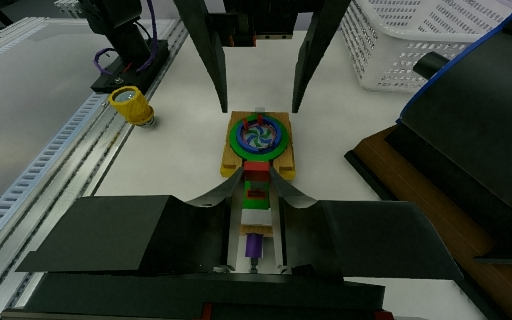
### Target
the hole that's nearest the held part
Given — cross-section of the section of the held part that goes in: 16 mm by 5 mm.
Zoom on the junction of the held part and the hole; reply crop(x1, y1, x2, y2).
crop(200, 130, 300, 230)
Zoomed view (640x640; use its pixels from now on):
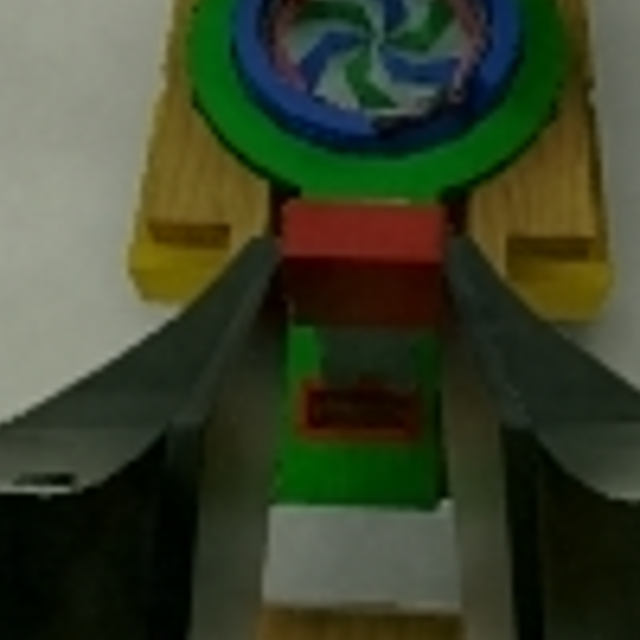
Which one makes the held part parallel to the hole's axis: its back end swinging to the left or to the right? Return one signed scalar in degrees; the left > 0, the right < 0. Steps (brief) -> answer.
Bottom at (370, 385)
50 mm back along its center line: (363, 236)
If it were straight, that would be at (371, 254)
The difference has a component of 7.9 px to the left
At about 7.45 px/mm, that's 7.9 / 7.45 = 1.1 mm
Its back end leans asin(1.1 / 50) = 1° that way, so its bottom points to the right
=> -1
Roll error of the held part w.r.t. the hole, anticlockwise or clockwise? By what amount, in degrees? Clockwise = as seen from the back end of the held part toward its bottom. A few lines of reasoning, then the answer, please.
Across its bottom, its midline runs from (329, 384) to (411, 387)
Matched to the hole, that would run from (329, 384) to (411, 387)
So it's rolled about 0°
=> 0°
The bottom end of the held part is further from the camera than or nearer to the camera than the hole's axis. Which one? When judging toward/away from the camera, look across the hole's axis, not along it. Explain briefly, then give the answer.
Bottom at (370, 385), hole at (360, 409)
Gap along the axis ≈ 6.1 mm
Pushed straight in, it lands at (370, 397)
Its miss has a component of 12.2 px further from the camera
Scale that way ≈ 5.36 px/mm
Offset = 12.2 / 5.36 = 2.3 mm
=> Further
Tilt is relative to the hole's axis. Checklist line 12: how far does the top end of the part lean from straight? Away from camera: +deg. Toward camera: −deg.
3°
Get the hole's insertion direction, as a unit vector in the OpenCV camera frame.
[0.01, 0.51, 0.86]
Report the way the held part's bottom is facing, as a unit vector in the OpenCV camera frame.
[0.03, 0.56, 0.83]
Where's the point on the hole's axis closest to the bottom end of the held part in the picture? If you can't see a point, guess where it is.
(359, 398)
